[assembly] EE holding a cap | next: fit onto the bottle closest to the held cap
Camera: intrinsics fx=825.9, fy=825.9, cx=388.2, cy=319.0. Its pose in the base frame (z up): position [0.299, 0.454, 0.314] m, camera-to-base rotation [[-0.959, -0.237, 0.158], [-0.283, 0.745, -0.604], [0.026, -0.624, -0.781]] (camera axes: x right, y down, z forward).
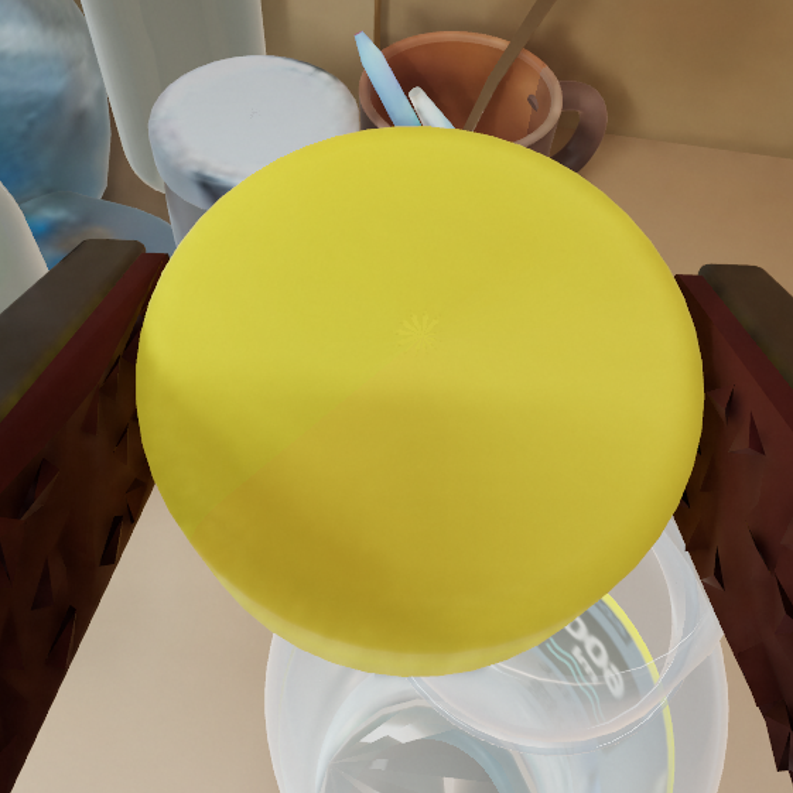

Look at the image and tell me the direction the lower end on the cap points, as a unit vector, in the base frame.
[0.05, -0.19, -0.98]
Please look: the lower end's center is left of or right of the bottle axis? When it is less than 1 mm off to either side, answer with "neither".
Left
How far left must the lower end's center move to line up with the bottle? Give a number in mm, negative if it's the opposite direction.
-15.4
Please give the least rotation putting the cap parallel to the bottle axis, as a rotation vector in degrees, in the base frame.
[11, 3, 0]
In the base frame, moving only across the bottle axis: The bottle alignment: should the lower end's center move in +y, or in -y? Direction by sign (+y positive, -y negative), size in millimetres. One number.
-4.5
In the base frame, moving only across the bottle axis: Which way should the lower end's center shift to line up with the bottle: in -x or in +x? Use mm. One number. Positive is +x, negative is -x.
-15.5
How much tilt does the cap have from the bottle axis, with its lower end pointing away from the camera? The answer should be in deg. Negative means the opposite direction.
11.2
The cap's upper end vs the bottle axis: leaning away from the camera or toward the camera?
Toward
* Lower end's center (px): (411, 423)
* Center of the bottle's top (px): (560, 513)
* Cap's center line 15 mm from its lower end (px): (420, 350)
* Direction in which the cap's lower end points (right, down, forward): [-0.01, 0.46, 0.89]
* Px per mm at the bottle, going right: 10.0
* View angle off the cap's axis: 20.1°
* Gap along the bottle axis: 17.1 mm
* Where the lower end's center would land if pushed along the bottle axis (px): (403, 511)
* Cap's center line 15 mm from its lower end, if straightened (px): (421, 314)
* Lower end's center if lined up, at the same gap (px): (597, 426)
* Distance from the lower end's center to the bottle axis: 16.1 mm
